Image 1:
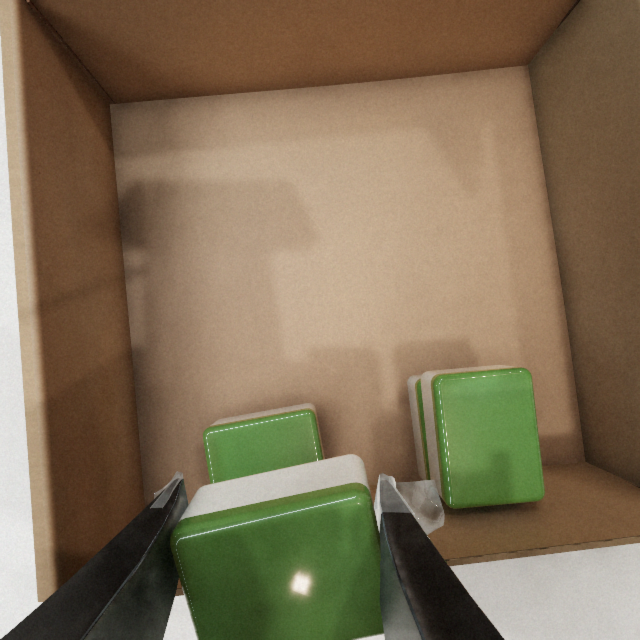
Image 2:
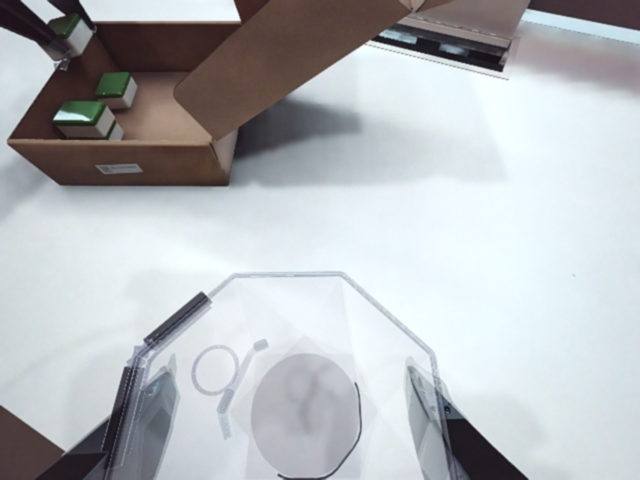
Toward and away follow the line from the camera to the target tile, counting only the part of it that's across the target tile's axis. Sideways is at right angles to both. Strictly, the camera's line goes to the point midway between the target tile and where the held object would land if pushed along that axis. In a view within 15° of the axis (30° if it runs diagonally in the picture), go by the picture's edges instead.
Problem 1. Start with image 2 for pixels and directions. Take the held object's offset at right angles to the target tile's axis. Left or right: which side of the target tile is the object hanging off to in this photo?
left

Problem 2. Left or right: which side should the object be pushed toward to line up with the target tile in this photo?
right

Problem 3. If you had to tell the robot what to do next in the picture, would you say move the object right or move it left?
I'd say move it right.

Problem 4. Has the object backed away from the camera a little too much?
No

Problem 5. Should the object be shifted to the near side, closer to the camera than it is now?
No

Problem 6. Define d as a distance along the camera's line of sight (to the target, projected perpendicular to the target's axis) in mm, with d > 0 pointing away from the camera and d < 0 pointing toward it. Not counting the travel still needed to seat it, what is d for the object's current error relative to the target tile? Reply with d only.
-7.8

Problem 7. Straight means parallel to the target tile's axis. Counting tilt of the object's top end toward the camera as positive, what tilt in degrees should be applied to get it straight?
7°

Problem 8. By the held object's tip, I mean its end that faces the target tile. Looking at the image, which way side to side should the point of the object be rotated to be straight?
Left

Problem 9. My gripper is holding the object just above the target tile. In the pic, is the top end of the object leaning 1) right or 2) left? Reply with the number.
2

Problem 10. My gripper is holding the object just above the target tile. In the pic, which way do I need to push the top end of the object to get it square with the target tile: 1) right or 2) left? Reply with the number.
1
